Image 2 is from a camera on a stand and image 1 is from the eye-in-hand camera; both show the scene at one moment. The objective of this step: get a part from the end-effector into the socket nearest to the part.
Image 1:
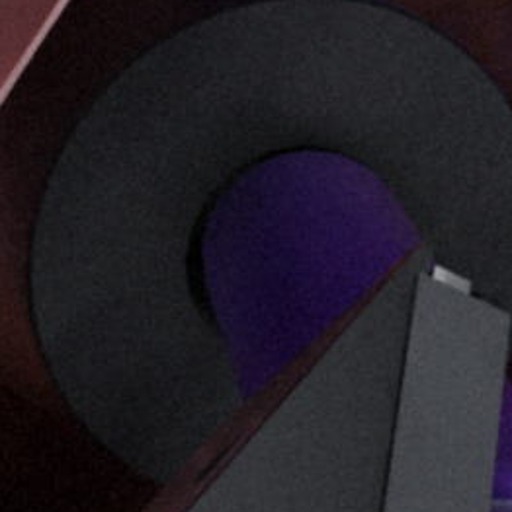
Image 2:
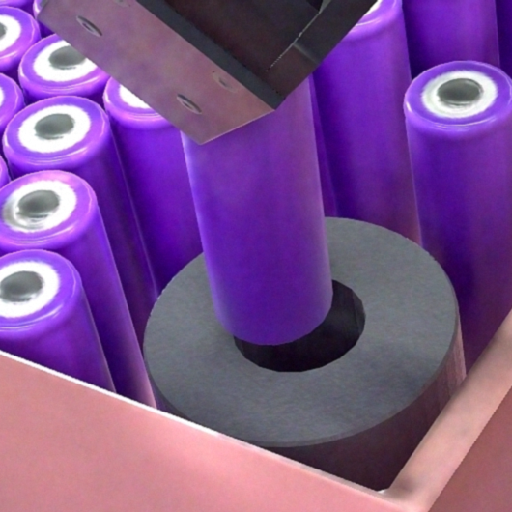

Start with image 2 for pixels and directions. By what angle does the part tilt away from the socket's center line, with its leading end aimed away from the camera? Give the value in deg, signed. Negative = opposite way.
6

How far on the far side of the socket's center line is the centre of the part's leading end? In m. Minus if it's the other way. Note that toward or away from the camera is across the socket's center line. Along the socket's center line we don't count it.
-0.0009

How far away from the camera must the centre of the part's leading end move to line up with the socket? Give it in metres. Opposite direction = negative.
0.0009

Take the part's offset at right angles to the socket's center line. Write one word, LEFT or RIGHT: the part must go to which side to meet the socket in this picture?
RIGHT

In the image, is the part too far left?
Yes
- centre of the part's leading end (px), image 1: [303, 245]
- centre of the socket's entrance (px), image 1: [297, 255]
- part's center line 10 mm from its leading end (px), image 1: [322, 286]
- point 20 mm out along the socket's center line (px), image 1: [359, 327]
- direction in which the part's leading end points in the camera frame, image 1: [-0.22, -0.20, 0.96]
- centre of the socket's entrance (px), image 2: [298, 323]
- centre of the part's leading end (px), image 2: [273, 302]
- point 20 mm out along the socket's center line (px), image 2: [279, 227]
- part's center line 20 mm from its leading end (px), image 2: [259, 212]
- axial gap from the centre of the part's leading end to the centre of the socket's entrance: 0.0063 m
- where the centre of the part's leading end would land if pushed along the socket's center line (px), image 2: [279, 331]
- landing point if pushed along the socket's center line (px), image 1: [285, 224]

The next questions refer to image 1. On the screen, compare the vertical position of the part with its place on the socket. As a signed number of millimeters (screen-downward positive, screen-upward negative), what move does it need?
+3.0 mm
